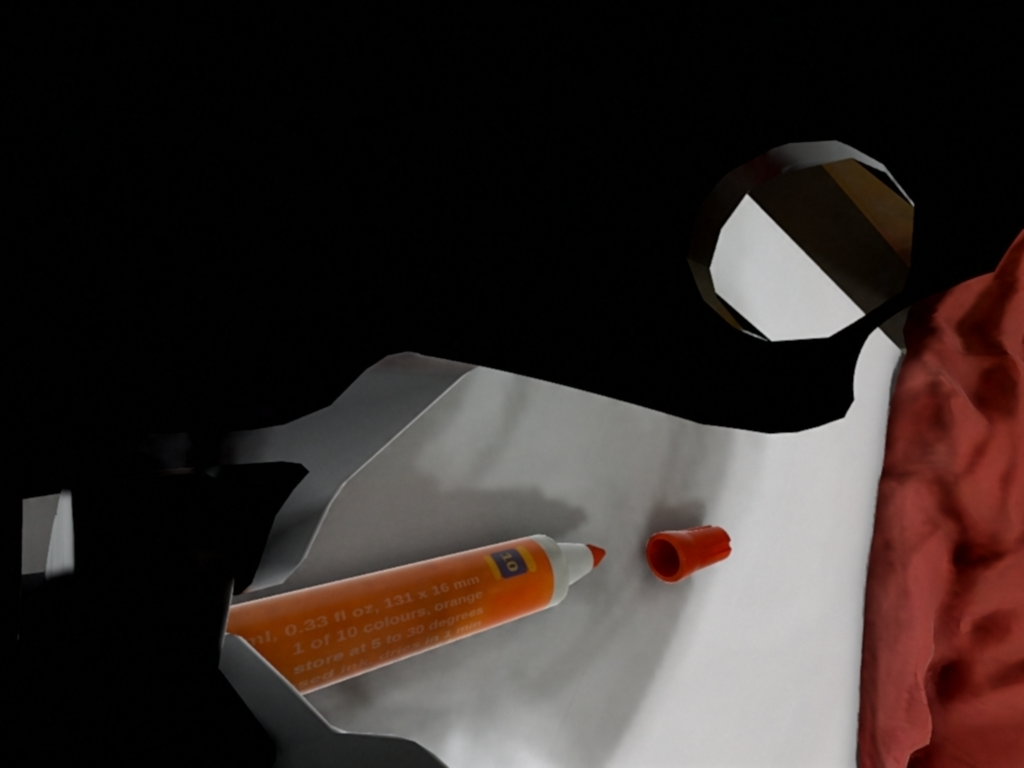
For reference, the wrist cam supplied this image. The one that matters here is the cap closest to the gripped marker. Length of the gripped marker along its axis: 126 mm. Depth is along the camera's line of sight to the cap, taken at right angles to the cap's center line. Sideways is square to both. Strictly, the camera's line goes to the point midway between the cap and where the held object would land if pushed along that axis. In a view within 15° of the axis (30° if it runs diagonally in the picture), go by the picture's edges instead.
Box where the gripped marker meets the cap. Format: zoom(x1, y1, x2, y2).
zoom(510, 380, 750, 620)
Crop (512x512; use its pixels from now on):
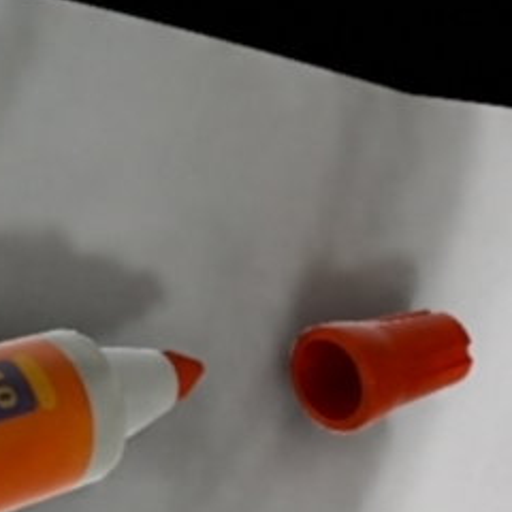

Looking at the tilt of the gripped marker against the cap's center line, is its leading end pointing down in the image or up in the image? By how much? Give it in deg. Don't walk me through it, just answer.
up, 1 degree

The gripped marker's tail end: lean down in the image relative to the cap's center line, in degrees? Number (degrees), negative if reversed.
+1

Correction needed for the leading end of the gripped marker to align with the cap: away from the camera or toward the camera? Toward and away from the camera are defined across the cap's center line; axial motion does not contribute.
away

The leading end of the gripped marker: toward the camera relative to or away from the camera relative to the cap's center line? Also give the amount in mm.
toward, 5.4 mm

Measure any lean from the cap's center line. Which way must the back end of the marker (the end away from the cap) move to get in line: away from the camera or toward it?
Away from the camera

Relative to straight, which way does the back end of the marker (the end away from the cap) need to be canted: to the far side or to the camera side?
Far side
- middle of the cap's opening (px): x=328, y=379
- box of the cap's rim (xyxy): [297, 339, 361, 420]
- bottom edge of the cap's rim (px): x=343, y=420
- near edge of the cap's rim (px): x=358, y=371
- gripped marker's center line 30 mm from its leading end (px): x=21, y=419
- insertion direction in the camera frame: [0.82, 0.00, 0.58]
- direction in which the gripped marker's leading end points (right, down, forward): [0.77, 0.02, 0.64]
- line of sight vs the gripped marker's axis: 43 degrees
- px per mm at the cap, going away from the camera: 5.4
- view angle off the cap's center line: 41 degrees
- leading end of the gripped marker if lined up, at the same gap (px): x=188, y=421
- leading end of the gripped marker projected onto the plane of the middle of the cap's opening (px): x=342, y=329
